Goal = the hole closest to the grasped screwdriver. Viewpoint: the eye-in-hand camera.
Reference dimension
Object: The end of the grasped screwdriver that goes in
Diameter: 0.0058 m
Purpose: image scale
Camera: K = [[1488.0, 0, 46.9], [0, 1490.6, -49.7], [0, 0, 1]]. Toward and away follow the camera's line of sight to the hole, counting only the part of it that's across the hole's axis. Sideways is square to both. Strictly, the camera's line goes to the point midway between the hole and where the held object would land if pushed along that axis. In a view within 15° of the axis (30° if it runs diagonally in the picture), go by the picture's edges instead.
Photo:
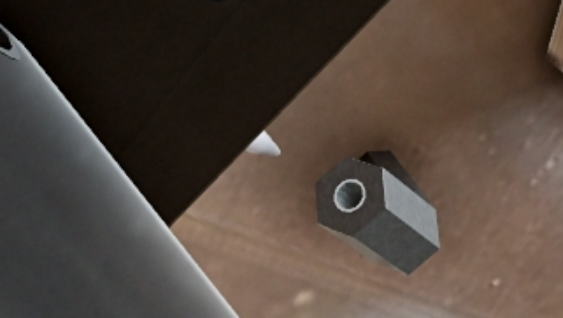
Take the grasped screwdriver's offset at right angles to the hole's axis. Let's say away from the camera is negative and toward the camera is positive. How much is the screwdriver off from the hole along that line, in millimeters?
-2 mm
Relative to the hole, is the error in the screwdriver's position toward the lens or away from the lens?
Away from the lens
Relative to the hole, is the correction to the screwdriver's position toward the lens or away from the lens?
Toward the lens
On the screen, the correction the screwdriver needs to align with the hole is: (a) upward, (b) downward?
(a) upward
